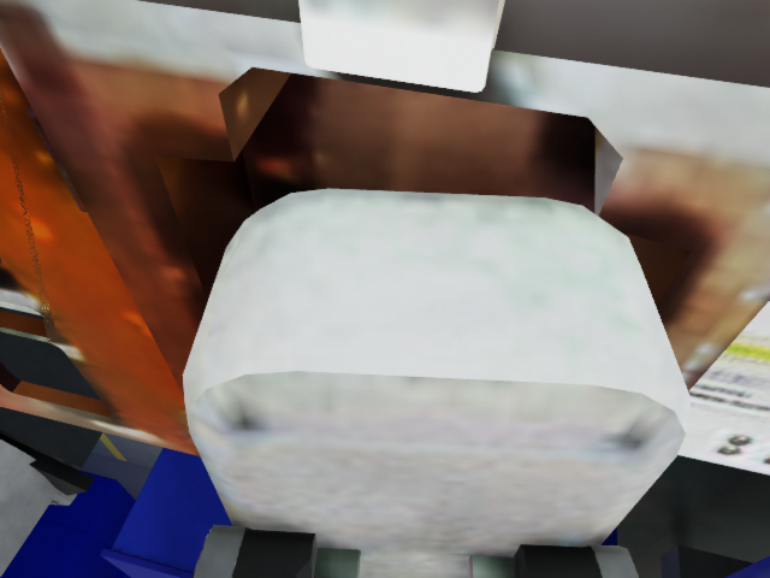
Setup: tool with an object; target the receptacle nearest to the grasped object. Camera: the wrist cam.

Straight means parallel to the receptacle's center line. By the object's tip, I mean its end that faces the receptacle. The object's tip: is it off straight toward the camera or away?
Away, by 5°.
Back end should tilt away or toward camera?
away
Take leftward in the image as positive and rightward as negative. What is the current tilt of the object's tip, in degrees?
11°
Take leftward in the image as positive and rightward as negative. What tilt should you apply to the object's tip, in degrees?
-11°
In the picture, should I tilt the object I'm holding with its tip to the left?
No
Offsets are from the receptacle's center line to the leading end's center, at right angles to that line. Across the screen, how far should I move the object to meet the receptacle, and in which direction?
6 mm to the left
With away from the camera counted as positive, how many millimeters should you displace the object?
1 mm
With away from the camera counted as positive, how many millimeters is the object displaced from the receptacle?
-1 mm
